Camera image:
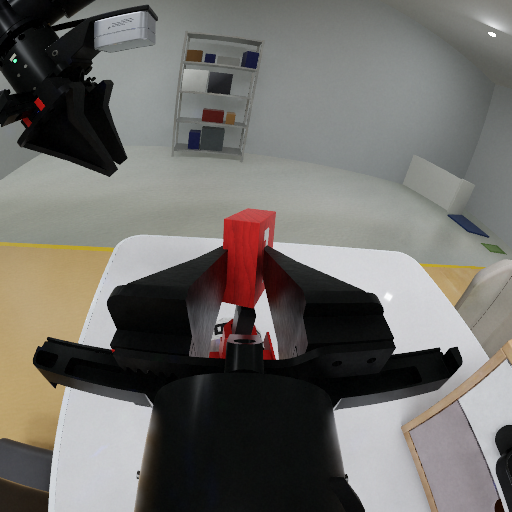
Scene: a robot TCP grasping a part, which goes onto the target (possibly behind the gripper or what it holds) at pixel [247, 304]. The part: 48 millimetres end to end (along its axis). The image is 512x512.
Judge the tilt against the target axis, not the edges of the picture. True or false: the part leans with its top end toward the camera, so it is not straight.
False
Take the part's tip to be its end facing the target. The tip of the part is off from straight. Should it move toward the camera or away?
away
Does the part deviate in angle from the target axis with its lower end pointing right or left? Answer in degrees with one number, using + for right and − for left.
8
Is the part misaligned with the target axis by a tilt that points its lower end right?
yes
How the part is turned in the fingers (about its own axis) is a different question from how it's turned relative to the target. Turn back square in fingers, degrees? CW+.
-17°
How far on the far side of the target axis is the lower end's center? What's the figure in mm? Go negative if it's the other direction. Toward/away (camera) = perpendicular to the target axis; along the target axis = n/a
0.8
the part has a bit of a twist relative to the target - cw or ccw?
cw
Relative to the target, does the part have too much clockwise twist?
Yes.
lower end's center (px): [247, 290]
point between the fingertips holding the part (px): [246, 248]
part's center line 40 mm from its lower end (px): [251, 228]
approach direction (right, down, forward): [-0.17, 0.79, 0.58]
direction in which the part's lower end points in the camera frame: [-0.07, 0.94, 0.33]
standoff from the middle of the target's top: 11.9 mm
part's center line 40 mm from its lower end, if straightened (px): [259, 237]
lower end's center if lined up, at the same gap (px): [250, 292]
